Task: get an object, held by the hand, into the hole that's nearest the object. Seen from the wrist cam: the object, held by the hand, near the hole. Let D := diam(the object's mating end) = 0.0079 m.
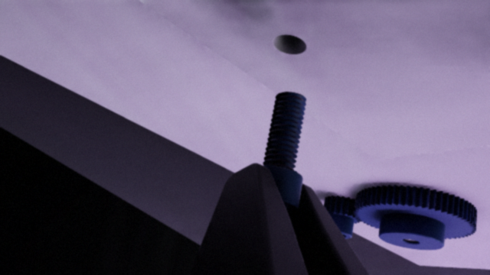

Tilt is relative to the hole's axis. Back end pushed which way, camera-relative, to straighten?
Toward the camera.

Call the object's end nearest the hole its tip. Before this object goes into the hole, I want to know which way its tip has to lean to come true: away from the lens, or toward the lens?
Away from the lens

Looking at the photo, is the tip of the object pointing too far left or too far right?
It's pointing too far left.

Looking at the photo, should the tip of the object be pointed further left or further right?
It should be pointed further right.

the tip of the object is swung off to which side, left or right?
left

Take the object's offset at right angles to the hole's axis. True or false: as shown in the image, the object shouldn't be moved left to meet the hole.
False

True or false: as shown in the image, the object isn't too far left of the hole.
True

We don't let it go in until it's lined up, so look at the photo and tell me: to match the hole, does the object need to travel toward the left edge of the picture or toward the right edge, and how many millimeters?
Toward the left edge, 3.4 mm
